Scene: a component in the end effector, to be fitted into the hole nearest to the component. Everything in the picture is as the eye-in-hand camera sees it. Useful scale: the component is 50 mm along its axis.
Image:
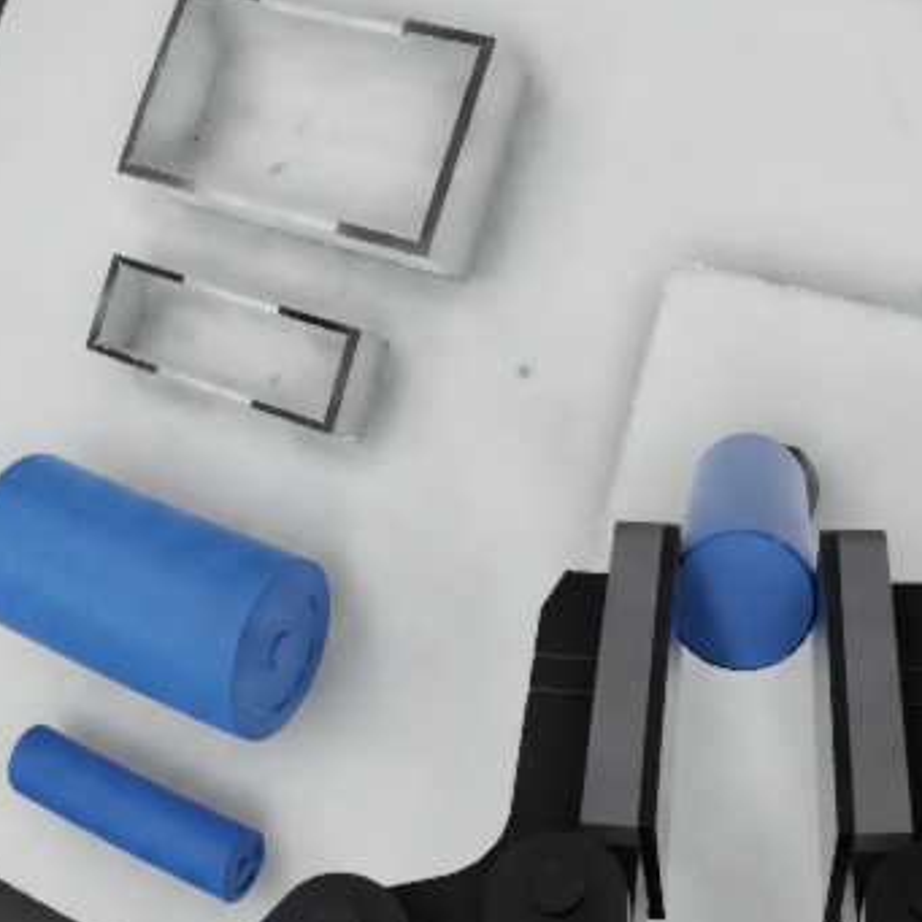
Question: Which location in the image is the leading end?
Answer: (748, 487)
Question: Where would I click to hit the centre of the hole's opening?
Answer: (764, 491)
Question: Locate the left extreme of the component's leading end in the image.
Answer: (691, 488)
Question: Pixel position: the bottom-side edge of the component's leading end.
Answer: (748, 541)
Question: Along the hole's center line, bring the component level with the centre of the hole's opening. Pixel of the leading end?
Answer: (765, 492)
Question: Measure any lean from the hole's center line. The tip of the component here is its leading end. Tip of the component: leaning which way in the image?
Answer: Left
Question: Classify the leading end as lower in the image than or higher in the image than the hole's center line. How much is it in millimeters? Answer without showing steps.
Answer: Lower, 0.2 mm
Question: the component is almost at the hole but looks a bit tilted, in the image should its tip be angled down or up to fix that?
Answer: its tip should be angled down.
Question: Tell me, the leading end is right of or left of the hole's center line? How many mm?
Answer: Right, 0.2 mm
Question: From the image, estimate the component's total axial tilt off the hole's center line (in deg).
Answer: 18°
